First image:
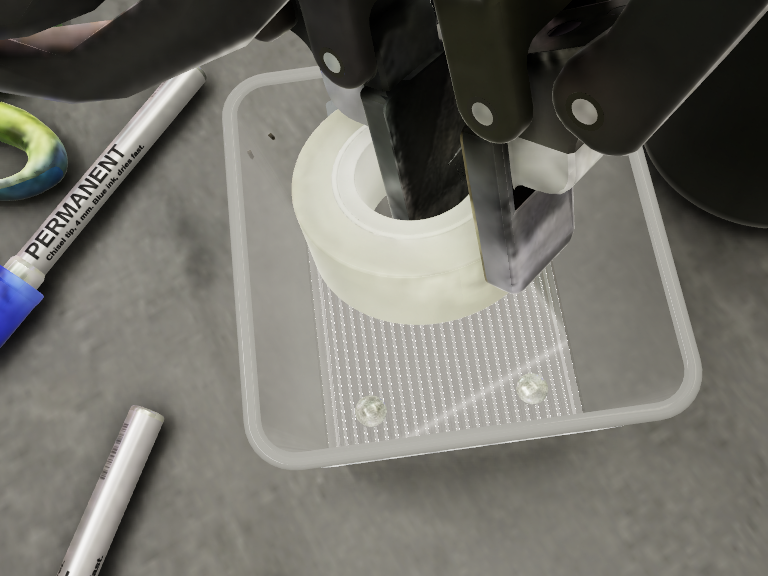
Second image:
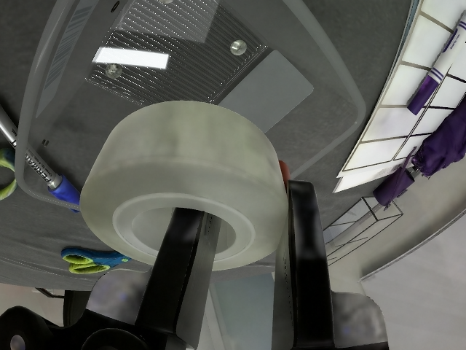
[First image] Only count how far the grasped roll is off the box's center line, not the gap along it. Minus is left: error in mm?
-3 mm
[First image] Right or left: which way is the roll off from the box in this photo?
It's off to the left.
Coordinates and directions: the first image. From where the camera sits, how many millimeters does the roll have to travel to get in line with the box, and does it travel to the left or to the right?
3 mm, to the right
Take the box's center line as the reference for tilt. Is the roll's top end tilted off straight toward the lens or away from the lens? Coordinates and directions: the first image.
Away from the lens, 12.1 degrees.
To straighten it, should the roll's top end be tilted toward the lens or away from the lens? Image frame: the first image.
Toward the lens, 12.1 degrees.
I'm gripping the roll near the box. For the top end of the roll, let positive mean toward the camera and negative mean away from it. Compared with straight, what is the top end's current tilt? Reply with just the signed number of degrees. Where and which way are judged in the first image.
-12.1
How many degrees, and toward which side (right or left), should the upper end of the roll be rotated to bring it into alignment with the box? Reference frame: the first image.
7.4° to the right
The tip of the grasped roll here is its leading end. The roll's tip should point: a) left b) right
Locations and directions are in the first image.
a
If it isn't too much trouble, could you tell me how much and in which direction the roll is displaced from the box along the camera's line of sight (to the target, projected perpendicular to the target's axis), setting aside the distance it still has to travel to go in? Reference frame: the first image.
3 mm toward the camera
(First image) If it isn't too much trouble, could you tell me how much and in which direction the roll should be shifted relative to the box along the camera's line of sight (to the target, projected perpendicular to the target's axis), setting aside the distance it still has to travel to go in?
3 mm away from the camera
